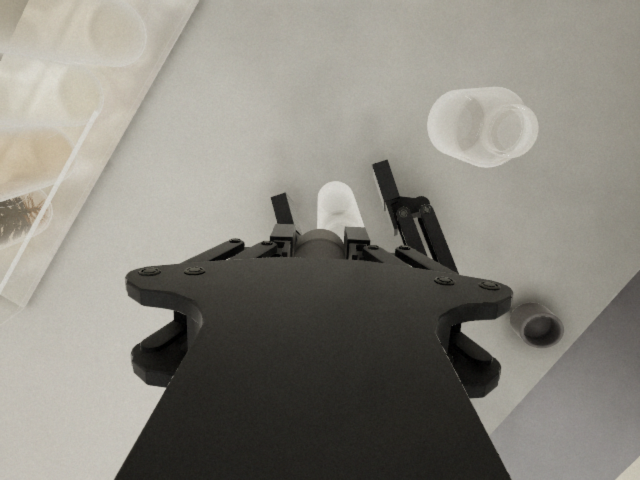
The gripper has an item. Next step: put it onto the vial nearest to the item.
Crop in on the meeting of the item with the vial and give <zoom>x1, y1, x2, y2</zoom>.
<zoom>250, 200, 380, 330</zoom>
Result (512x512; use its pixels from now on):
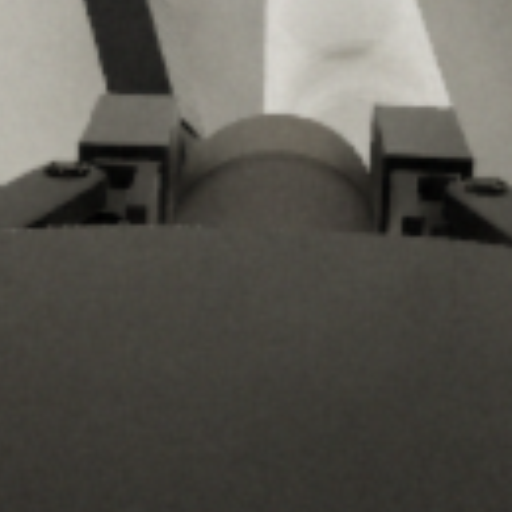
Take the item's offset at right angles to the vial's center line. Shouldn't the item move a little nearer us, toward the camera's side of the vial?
Yes
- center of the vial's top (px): [364, 168]
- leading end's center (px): [274, 205]
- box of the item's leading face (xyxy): [172, 110, 375, 297]
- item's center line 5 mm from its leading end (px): [274, 225]
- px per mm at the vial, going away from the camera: 9.4
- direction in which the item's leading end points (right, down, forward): [0.00, -0.36, 0.93]
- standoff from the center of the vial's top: 0.0026 m
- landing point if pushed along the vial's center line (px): [274, 197]
